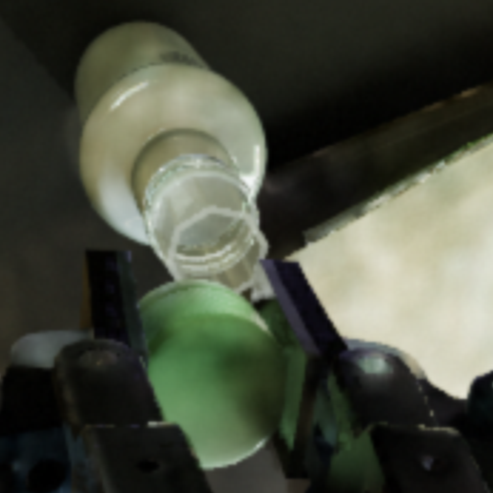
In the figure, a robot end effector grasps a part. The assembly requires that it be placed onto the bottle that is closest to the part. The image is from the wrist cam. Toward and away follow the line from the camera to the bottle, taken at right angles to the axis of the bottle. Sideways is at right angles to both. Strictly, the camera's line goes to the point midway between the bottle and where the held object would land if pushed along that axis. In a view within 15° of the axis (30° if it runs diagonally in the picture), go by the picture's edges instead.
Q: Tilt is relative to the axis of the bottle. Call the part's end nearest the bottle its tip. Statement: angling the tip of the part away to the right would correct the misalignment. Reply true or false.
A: true
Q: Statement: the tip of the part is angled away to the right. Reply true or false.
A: false
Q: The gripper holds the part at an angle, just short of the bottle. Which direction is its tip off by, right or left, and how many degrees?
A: Left, 3.6 degrees
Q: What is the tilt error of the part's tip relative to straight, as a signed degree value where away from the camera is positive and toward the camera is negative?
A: +9.1°
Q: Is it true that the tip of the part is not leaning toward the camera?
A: Yes
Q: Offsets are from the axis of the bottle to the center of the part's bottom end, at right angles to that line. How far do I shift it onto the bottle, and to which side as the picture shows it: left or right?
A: 10.7 mm to the right
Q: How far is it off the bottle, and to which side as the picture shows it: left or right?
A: 10.7 mm to the left
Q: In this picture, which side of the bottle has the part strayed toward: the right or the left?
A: It has strayed toward the left.
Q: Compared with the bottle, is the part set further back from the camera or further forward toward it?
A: Further back
